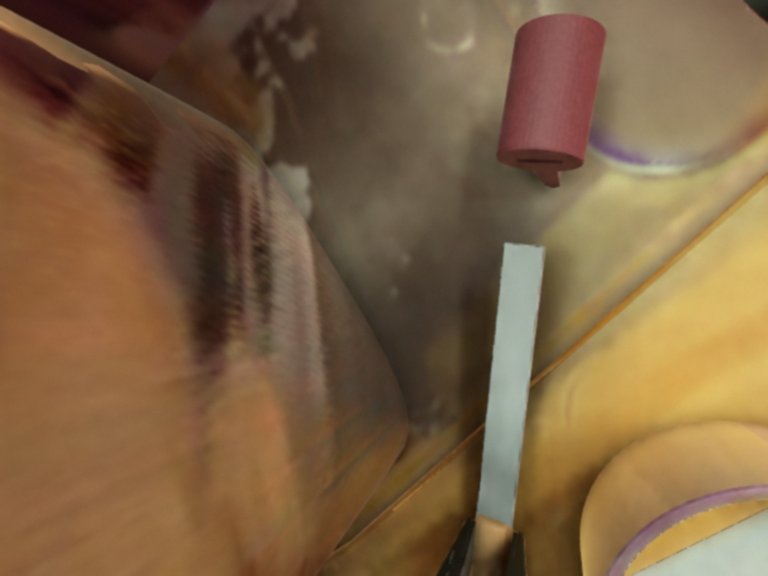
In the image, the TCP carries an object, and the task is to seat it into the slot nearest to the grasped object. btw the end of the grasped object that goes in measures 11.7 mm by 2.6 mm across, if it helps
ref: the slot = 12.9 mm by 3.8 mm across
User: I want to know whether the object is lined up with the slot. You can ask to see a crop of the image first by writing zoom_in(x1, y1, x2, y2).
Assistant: zoom_in(390, 130, 690, 430)
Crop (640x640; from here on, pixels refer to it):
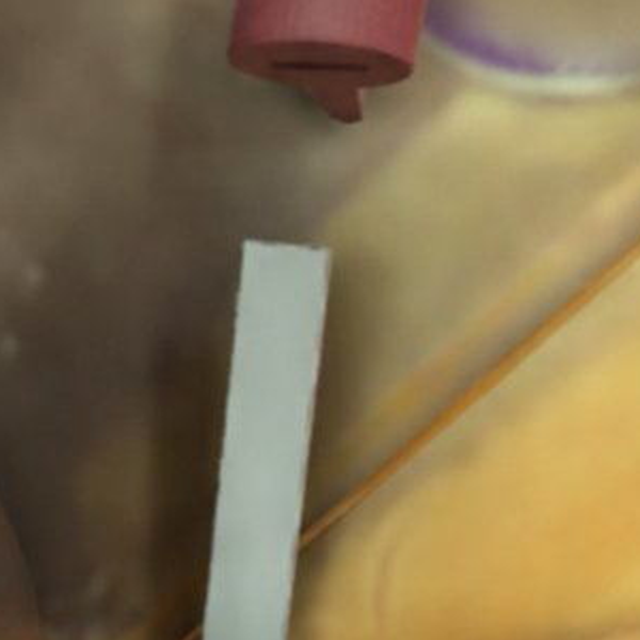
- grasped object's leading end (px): [287, 243]
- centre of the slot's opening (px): [317, 66]
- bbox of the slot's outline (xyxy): [267, 61, 368, 72]
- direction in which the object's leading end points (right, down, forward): [0.06, -0.98, -0.19]
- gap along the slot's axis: 2.5 cm
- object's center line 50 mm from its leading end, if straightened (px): [227, 601]
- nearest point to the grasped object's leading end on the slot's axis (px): [287, 245]
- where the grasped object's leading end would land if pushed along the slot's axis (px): [317, 62]
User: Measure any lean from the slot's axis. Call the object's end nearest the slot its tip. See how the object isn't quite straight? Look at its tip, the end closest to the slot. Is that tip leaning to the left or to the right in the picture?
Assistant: Left
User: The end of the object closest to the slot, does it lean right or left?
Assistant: It leans left.
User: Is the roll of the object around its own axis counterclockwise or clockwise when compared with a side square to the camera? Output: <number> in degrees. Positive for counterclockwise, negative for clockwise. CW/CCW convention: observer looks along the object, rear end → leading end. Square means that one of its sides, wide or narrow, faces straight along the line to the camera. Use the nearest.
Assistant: 12
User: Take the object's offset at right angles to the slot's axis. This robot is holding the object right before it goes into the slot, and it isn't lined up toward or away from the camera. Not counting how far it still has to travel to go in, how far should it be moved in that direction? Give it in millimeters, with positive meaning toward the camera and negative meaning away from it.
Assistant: -2 mm
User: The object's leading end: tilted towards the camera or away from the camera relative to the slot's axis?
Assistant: towards
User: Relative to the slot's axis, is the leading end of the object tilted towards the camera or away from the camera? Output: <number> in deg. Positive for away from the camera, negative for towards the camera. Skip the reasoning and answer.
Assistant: -9
